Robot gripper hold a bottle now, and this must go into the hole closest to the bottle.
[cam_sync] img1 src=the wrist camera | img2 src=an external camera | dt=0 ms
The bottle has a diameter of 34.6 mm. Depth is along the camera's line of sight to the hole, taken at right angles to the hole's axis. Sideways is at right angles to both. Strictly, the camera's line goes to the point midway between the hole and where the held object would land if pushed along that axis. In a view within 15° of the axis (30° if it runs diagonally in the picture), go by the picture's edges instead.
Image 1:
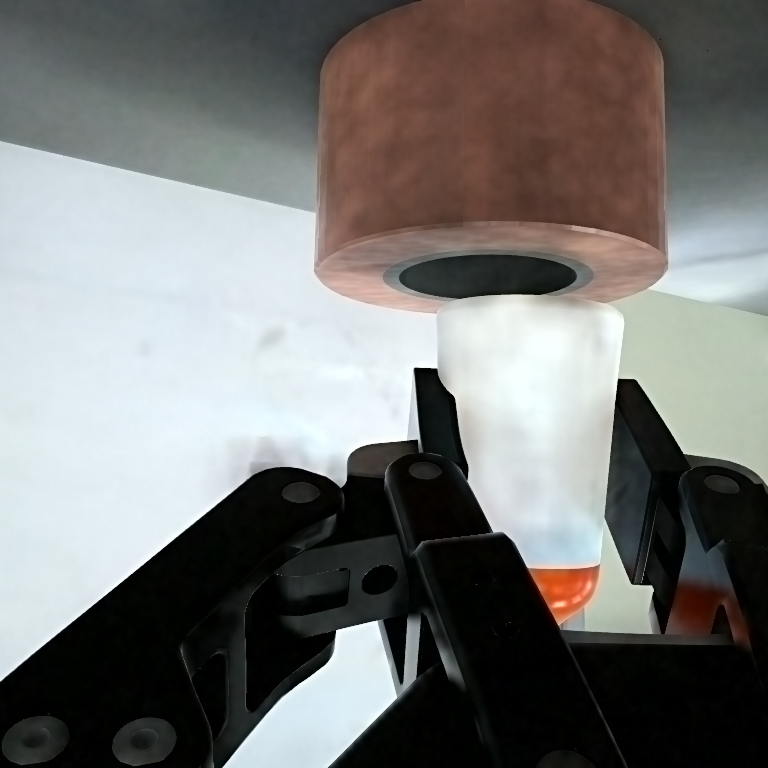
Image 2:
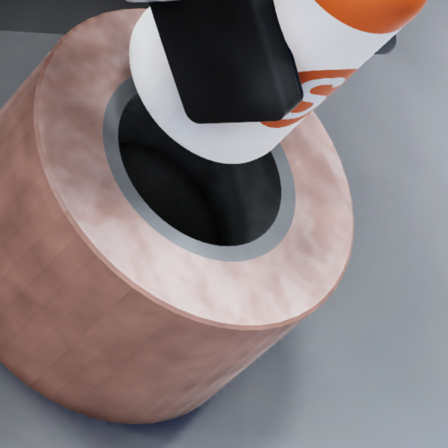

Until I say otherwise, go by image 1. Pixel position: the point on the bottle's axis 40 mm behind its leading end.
(520, 523)
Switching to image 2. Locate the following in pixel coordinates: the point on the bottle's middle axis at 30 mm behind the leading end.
(297, 4)
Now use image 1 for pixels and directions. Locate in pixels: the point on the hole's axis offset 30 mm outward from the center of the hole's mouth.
(486, 428)
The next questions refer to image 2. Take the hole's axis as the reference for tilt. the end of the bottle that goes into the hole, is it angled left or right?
left
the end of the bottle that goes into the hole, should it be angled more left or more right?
right
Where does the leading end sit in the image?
(204, 84)
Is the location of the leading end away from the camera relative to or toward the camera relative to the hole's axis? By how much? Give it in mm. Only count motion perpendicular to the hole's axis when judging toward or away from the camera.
away, 7 mm
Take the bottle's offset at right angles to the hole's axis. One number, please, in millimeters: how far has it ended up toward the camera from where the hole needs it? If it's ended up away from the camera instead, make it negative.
-7 mm
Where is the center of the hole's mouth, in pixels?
(201, 162)
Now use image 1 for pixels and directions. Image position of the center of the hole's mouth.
(486, 279)
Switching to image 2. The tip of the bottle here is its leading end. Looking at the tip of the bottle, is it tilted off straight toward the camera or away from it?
Away
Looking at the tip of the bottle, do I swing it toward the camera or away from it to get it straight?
Toward
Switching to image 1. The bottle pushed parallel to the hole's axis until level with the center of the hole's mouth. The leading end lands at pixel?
(528, 266)
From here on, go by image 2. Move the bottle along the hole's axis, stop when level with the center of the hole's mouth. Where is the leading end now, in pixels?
(182, 106)
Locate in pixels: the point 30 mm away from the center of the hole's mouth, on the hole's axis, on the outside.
(288, 76)
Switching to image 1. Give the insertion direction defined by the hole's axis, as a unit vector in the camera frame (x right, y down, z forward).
[0.02, -0.99, 0.13]
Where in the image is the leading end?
(528, 308)
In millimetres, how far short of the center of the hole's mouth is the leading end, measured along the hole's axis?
8 mm
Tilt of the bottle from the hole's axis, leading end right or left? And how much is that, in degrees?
right, 2°
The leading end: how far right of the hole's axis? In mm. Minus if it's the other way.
8
